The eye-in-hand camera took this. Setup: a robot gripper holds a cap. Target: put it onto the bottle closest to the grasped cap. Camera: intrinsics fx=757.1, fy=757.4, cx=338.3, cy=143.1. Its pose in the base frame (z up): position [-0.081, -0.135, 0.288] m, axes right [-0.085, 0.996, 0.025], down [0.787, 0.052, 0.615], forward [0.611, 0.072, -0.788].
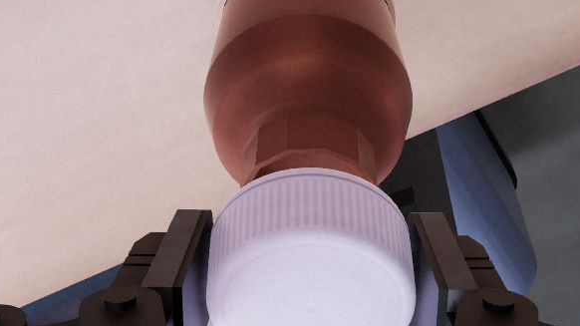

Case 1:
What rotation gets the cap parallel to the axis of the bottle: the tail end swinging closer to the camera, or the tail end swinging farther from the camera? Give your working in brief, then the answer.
If it were straight, the cap would be seen about 45° from end-on
It's seen about 43° from end-on
Its tail end leans 45 - 43 = 2° closer to the camera, so its leading end points farther from the camera
So: farther

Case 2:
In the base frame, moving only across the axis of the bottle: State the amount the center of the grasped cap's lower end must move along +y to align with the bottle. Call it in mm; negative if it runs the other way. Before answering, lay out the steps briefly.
Move right ≈ -0.4 mm, along [-0.06, 1.00, 0.00]
Move farther from the camera ≈ 16.7 mm, along [1.00, 0.06, 0.00]
y: -0.4 × 1.0 + 16.7 × 0.06 = 0.6 mm
So: 0.6

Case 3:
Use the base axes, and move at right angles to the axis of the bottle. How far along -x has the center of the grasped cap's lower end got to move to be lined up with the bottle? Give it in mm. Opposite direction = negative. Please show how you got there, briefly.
Move right ≈ -0.4 mm, along [-0.06, 1.00, 0.00]
Move farther from the camera ≈ 16.7 mm, along [1.00, 0.06, 0.00]
x: -0.4 × -0.06 + 16.7 × 1.0 = 16.7 mm
So: -16.7

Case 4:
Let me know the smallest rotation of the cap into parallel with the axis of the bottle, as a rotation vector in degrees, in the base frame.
[0, 2, 0]

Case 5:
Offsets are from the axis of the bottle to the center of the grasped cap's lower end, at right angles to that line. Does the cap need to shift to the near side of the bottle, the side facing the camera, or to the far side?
far

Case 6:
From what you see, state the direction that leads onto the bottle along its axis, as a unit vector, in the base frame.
[0.00, 0.00, -1.00]

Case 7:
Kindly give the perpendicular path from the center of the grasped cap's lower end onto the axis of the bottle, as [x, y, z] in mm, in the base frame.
[16.7, 0.6, 0.0]
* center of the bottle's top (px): (309, 202)
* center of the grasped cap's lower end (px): (310, 241)
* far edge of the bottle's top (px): (308, 251)
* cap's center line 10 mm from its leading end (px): (310, 276)
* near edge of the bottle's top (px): (309, 147)
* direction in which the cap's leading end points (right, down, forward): [-0.02, -0.59, 0.81]
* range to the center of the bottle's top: 19.5 cm
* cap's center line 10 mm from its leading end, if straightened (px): (310, 277)
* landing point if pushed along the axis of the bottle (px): (311, 151)
